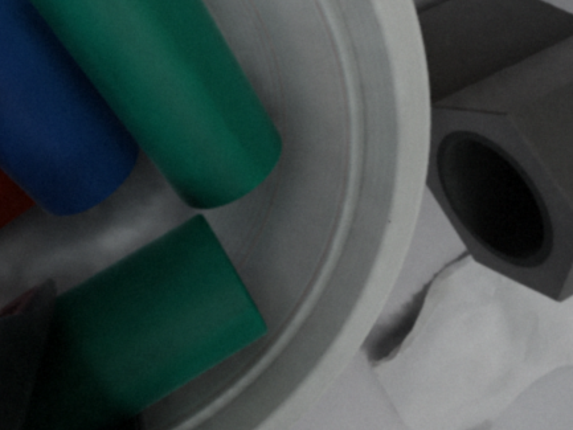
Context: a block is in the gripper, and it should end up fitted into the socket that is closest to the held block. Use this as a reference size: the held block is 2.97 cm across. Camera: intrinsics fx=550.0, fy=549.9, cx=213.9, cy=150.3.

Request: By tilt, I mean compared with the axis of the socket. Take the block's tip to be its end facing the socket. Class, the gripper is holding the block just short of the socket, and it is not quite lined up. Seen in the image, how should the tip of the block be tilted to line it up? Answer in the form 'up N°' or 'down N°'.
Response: down 3.7°
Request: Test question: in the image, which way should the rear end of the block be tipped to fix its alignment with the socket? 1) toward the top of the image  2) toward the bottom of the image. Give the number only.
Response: 1
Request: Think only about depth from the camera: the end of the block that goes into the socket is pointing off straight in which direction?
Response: Toward the camera
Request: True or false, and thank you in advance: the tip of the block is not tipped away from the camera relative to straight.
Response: True
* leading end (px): (234, 270)
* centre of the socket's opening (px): (488, 198)
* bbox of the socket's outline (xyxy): [442, 139, 543, 258]
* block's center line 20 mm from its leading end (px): (155, 317)
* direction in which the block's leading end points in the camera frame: [0.86, -0.49, 0.10]
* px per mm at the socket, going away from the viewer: 2.4
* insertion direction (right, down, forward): [0.90, -0.41, 0.16]
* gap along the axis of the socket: 60.9 mm
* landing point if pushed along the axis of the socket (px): (462, 155)
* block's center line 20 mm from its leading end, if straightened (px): (151, 312)
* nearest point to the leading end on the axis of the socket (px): (258, 319)
